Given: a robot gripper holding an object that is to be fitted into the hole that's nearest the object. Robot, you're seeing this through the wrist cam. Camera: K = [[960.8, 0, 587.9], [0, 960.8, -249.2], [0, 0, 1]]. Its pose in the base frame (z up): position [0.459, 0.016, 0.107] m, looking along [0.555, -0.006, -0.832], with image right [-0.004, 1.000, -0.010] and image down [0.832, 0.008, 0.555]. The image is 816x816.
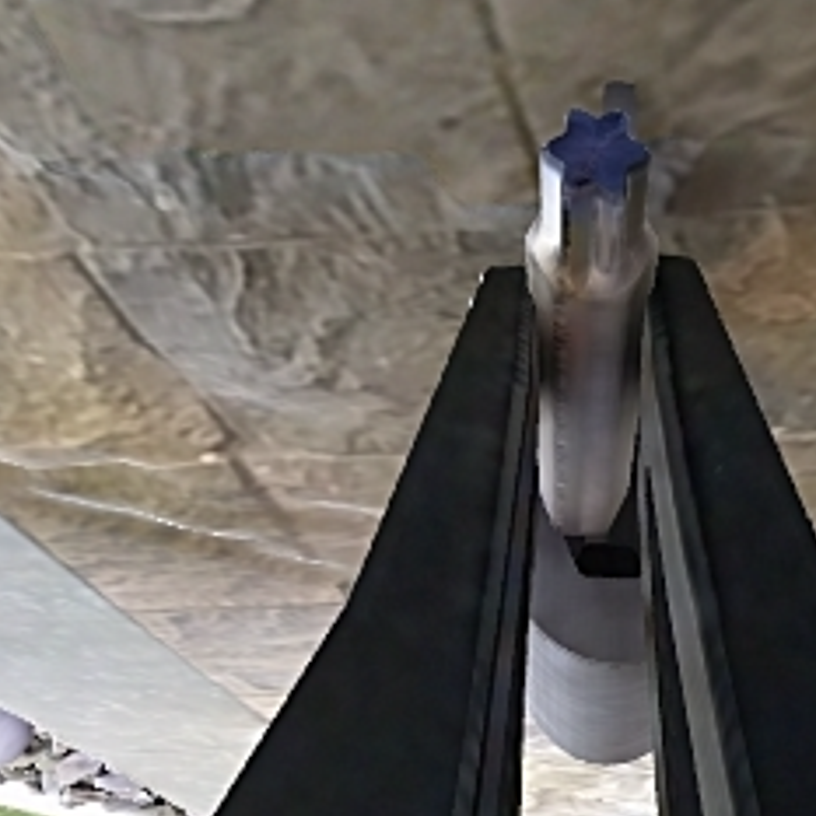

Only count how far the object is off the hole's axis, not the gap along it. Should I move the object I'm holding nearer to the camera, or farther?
I should move it nearer.
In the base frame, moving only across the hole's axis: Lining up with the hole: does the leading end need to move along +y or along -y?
+y
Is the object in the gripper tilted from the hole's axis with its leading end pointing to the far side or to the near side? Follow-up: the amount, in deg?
3.4° to the far side
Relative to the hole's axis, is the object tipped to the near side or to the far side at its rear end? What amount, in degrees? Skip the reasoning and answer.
3.4° to the near side
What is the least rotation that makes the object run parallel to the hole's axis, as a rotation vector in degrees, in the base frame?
[0, -3, 1]
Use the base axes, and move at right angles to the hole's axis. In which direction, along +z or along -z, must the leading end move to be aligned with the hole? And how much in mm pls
2.0 mm +z
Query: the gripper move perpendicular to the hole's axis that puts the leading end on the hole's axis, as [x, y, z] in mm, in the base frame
[0.0, 3.4, 2.0]
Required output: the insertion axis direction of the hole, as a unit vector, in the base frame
[1.00, 0.00, 0.00]
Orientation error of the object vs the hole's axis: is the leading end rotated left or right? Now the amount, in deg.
0.8° left
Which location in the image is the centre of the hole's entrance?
(611, 512)
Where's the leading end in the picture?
(582, 487)
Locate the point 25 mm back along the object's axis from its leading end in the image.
(586, 407)
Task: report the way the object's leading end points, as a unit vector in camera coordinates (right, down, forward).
[-0.02, 0.80, 0.60]
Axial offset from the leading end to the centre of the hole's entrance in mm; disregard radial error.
1.3 mm
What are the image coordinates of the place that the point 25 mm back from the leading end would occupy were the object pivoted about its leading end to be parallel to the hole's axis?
(583, 391)
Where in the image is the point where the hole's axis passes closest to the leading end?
(611, 508)
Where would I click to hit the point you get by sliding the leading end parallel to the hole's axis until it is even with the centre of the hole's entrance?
(582, 491)
